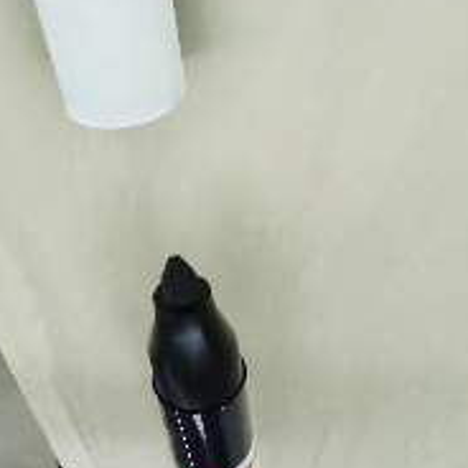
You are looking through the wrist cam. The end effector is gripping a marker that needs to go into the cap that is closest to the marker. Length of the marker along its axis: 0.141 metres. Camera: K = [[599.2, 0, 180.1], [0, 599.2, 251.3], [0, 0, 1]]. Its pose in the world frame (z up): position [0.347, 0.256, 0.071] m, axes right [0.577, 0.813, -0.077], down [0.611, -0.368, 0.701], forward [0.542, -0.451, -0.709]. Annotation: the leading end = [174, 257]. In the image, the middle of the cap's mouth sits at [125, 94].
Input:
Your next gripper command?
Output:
Tilt the marker's tail end 4.8 degrees to the far side, pivoting on its leading end. Shift the marker 9.9 mm to the far side. Then push it straight in.
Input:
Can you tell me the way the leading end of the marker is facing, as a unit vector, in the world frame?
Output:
[-0.89, 0.44, -0.08]
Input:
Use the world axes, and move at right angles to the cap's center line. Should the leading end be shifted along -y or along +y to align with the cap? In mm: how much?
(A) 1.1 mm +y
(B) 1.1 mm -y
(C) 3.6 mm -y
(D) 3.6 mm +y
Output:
C
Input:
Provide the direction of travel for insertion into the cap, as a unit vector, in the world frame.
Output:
[-0.89, 0.46, 0.00]
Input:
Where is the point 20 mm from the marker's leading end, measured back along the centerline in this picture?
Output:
[195, 359]
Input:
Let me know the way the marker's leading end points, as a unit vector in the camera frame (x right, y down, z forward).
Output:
[-0.15, -0.77, -0.62]
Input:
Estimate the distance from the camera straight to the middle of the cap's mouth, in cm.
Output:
7.4 cm
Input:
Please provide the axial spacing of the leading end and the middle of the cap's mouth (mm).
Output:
18.4
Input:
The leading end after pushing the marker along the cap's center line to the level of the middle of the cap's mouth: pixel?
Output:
[149, 135]
